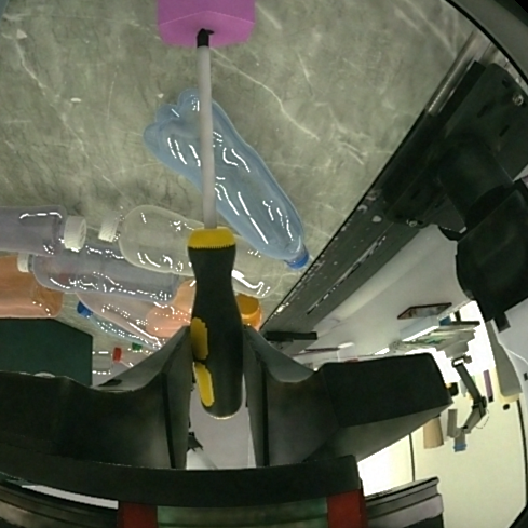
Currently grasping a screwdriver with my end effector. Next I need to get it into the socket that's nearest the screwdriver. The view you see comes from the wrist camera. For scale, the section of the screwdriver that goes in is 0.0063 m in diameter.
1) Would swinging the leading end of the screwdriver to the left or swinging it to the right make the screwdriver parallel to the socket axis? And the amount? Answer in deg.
0 degrees
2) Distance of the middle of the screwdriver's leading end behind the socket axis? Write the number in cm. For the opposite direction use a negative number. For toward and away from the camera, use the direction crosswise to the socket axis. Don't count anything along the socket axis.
-0.62
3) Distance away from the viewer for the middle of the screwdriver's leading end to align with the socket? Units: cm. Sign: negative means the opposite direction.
+0.62
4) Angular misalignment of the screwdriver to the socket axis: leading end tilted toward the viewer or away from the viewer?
away
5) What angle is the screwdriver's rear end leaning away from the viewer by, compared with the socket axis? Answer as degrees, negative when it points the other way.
-8
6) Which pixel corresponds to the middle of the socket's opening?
[205, 32]
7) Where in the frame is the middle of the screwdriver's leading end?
[202, 29]
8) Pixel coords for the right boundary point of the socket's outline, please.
[213, 32]
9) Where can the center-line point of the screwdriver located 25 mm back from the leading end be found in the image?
[203, 72]
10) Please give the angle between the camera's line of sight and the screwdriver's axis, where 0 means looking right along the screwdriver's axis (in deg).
57
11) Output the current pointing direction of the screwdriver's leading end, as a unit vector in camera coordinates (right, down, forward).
[-0.04, -0.93, -0.37]
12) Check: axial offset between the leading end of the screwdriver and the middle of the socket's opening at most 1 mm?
yes
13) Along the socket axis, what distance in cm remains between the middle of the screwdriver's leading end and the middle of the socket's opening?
0.06 cm
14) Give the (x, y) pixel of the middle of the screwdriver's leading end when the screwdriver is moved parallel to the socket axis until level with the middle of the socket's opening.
[202, 28]
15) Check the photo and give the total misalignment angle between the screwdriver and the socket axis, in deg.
8
